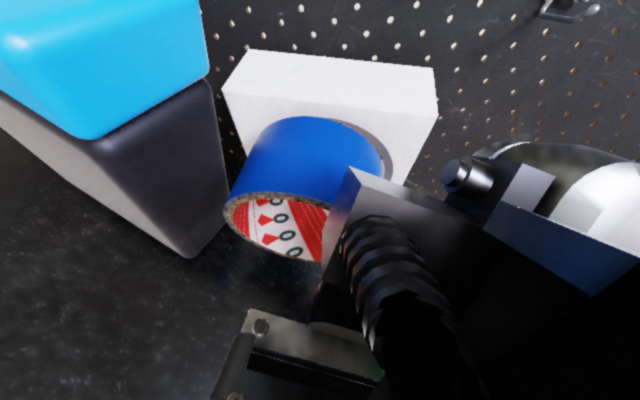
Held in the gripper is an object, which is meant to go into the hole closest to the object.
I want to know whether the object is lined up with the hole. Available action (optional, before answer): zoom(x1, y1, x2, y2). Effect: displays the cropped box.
zoom(190, 0, 470, 280)
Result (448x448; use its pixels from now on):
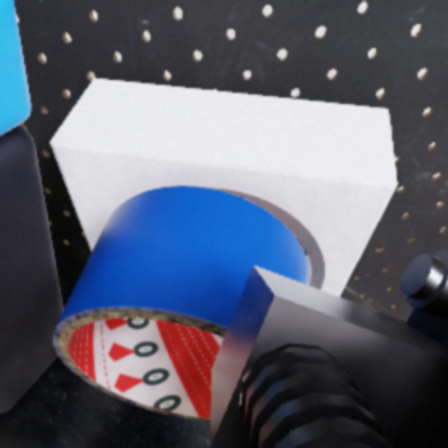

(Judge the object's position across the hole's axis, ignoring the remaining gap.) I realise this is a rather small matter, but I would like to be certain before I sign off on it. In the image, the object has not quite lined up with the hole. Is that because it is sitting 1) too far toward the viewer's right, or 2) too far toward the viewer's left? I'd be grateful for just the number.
2

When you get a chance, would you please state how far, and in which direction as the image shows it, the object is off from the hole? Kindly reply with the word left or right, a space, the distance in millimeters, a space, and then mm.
left 7 mm

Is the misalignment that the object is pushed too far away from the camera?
No

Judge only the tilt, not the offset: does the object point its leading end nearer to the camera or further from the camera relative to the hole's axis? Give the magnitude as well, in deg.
0.5 deg further
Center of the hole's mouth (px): (219,272)
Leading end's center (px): (202,272)
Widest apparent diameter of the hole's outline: 181 px
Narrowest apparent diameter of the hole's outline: 117 px
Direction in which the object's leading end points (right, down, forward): [0.19, -0.83, 0.53]
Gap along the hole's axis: 17 mm
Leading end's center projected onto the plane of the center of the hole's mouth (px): (210,241)
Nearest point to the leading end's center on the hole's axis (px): (212,301)
